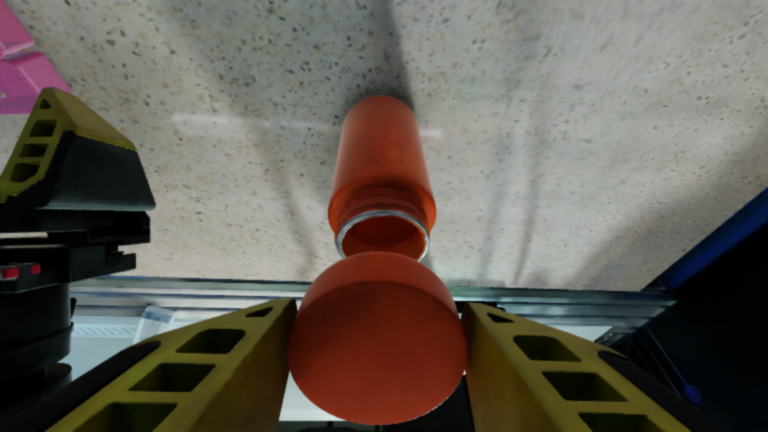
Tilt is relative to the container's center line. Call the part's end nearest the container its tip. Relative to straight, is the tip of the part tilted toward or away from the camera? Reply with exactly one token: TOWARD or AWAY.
AWAY
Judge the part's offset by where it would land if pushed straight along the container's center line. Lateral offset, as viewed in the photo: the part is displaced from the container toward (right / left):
Left
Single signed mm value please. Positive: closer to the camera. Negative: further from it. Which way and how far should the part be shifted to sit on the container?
-5.6
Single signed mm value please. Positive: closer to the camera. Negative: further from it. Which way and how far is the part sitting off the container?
5.6
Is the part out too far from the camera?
No
